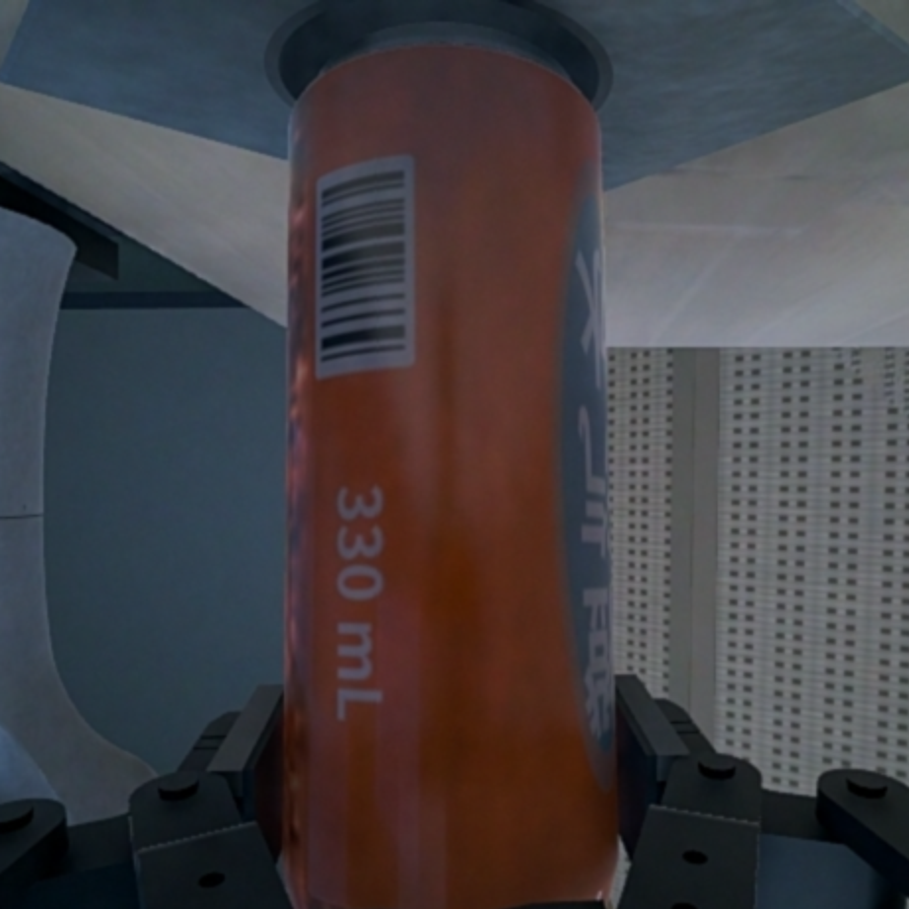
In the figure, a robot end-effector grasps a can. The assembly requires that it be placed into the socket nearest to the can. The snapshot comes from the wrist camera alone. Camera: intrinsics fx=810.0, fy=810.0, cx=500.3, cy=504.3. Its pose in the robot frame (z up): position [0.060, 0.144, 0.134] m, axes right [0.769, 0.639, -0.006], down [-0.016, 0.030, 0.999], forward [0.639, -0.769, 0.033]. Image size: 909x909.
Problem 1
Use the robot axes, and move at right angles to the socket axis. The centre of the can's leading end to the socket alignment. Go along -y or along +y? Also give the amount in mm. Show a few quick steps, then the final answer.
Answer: Move right ≈ -1.0 mm, along [0.81, 0.58, 0.00]
Move farther from the camera ≈ 0.5 mm, along [0.58, -0.81, 0.00]
y: -1.0 × 0.58 + 0.5 × -0.81 = -1.0 mm
Final answer: 1.0 mm -y

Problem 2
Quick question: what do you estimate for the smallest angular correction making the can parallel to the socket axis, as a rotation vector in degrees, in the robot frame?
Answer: [6, 3, 0]

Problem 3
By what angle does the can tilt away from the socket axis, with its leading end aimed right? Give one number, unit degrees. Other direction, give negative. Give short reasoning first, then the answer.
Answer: Leading end at (446, 107)
50 mm back along its center line: (448, 372)
If it were straight, that would be at (445, 378)
The difference has a component of 3.2 px right
At about 5.44 px/mm, that's 3.2 / 5.44 = 0.6 mm
Its rear end leans asin(0.6 / 50) = 1° that way, so its leading end points left
Final answer: -1

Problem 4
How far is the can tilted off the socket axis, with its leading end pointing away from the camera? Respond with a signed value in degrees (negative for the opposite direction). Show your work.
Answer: If it were straight, the can would be seen about 66° from end-on
It's seen about 59° from end-on
Its rear end leans 66 - 59 = 7° closer to the camera, so its leading end points farther from the camera
Final answer: 7

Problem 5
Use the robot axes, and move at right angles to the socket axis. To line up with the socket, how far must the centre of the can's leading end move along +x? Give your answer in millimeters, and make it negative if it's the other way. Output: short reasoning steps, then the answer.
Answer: Move right ≈ -1.0 mm, along [0.81, 0.58, 0.00]
Move farther from the camera ≈ 0.5 mm, along [0.58, -0.81, 0.00]
x: -1.0 × 0.81 + 0.5 × 0.58 = -0.5 mm
Final answer: -0.5

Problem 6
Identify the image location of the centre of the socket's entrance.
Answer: (441, 86)

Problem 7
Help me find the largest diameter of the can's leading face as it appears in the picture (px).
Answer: 268

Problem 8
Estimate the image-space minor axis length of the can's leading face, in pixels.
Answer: 154

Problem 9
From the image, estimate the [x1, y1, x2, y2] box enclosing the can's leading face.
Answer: [310, 17, 578, 172]

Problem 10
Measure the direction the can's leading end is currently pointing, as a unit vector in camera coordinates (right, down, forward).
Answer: [-0.01, -1.00, 0.08]

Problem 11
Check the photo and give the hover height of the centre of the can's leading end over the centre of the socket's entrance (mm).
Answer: 4.0

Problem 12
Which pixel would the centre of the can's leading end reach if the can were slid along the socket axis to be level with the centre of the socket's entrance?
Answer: (446, 85)

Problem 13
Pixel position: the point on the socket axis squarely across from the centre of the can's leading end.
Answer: (441, 108)
